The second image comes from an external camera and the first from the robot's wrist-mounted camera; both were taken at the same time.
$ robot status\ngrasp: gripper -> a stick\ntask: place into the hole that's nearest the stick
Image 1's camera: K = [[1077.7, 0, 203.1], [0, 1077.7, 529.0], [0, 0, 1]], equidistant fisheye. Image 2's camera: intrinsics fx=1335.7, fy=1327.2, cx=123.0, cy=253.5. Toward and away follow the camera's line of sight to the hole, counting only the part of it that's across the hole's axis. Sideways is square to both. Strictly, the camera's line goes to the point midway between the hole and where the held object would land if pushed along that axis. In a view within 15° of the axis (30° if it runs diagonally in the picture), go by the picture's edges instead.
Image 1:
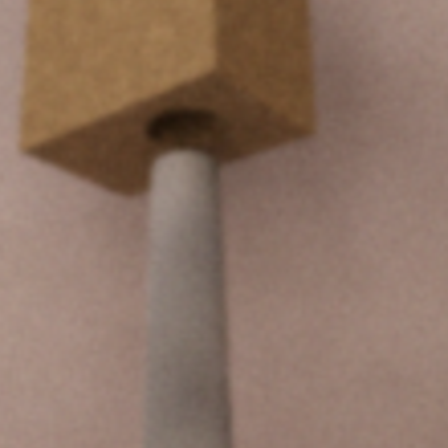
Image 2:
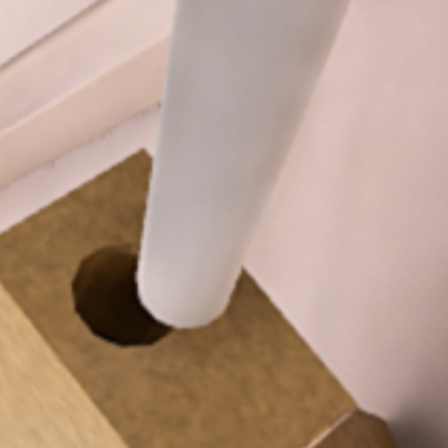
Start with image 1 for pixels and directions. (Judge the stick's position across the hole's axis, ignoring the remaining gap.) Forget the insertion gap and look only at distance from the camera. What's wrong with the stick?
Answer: Too far from the camera.

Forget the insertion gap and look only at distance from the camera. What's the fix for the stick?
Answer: Move it toward the camera.

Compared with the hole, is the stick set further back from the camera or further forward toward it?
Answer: Further back

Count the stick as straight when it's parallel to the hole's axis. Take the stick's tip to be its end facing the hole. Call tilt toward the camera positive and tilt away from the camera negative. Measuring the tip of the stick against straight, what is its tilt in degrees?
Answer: -8°
